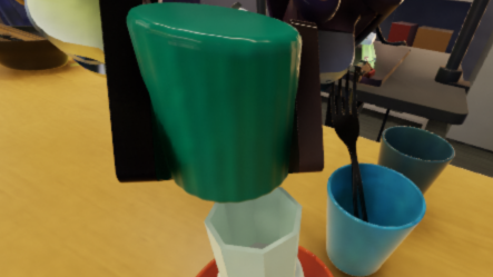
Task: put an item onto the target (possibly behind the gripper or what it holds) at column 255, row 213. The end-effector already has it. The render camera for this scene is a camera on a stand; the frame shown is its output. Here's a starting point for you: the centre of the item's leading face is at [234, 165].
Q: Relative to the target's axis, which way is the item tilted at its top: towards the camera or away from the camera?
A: Towards

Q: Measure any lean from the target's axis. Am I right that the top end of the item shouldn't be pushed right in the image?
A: Yes

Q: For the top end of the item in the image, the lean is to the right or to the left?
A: right

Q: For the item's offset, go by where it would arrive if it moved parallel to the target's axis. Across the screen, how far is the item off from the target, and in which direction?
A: 4.9 mm to the left

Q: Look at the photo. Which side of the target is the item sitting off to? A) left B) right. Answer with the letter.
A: A

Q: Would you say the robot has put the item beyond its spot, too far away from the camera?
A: Yes

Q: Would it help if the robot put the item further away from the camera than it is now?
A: No
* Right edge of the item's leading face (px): [288, 162]
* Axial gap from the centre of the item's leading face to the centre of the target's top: 9.5 mm
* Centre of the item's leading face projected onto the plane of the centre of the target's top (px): [237, 188]
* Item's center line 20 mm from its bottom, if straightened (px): [225, 101]
